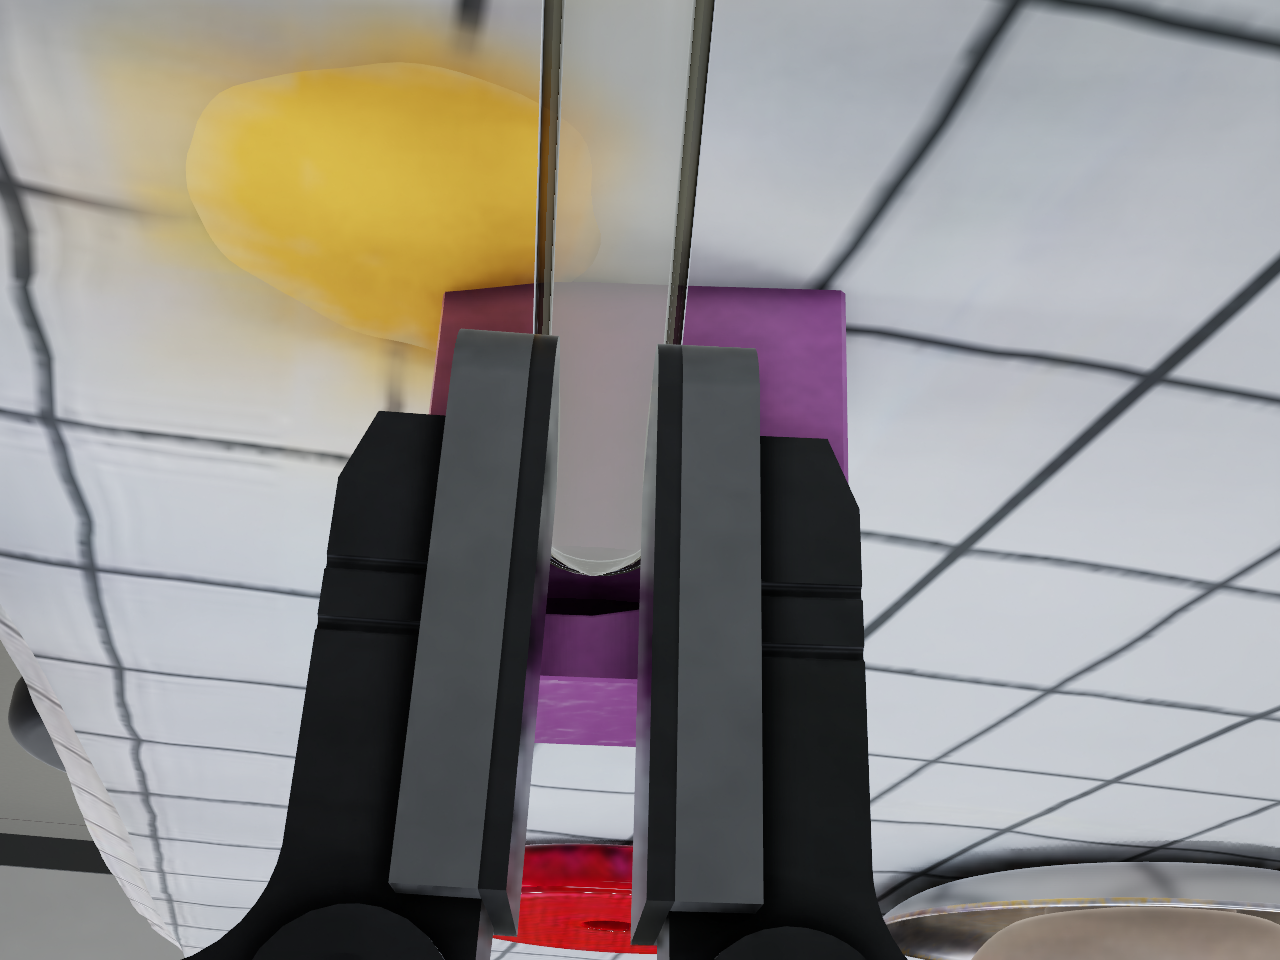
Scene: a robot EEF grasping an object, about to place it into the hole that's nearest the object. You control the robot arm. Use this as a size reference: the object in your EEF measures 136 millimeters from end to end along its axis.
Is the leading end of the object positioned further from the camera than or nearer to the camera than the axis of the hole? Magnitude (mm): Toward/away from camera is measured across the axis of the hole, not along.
0.7 mm nearer
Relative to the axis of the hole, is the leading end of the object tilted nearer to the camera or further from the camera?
Nearer
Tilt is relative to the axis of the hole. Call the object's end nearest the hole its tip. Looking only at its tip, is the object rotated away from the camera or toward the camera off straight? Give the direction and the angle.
Toward the camera, 11°
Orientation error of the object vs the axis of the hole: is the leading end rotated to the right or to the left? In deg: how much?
6° left
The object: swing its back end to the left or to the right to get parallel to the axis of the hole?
Left
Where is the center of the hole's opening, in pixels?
x=570, y=580
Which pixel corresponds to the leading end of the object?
x=592, y=573
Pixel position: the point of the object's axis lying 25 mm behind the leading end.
x=605, y=377
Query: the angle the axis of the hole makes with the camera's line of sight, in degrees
22
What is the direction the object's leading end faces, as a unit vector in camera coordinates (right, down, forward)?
[-0.06, 0.62, 0.79]
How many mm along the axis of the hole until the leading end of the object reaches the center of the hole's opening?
2.5 mm
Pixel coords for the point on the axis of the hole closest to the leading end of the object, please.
x=569, y=569
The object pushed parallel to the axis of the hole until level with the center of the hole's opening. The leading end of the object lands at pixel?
x=593, y=584
